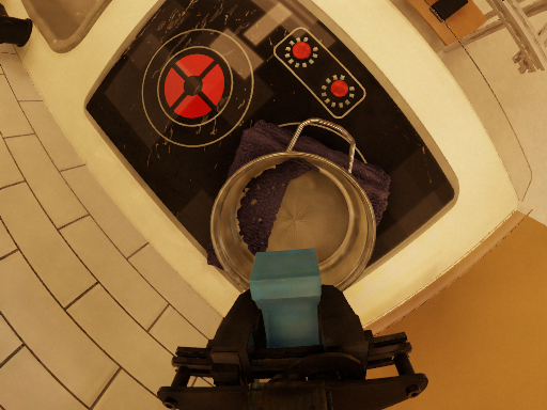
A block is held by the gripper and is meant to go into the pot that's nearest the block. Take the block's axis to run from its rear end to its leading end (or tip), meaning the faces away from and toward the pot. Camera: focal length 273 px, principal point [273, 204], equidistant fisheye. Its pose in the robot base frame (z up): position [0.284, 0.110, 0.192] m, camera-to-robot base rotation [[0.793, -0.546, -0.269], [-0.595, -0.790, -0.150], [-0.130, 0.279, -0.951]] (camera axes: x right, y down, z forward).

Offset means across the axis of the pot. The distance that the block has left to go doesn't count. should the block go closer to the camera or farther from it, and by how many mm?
closer to the camera, 26.3 mm
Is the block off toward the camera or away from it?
away
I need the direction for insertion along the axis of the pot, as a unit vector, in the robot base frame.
[0.00, 0.00, -1.00]
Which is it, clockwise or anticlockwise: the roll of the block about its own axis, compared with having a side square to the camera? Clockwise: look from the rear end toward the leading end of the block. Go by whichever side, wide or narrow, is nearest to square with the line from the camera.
Anticlockwise
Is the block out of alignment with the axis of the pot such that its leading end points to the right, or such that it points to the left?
Left
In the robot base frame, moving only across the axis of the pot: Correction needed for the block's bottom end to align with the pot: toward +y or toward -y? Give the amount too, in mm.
22.5 mm +y
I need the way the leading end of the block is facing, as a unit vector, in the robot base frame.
[-0.07, 0.03, -1.00]
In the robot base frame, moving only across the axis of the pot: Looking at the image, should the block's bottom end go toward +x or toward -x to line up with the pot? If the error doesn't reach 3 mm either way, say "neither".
+x
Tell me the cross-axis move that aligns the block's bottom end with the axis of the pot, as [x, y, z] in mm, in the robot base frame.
[14.5, 22.5, 0.0]
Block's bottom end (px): [290, 301]
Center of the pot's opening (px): [291, 237]
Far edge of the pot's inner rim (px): [282, 303]
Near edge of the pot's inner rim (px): [301, 155]
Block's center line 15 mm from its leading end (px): [290, 318]
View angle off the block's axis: 36°
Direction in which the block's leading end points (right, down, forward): [0.05, -0.27, 0.96]
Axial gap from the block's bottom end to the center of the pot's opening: 24.9 mm
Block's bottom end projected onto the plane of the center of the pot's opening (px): [293, 277]
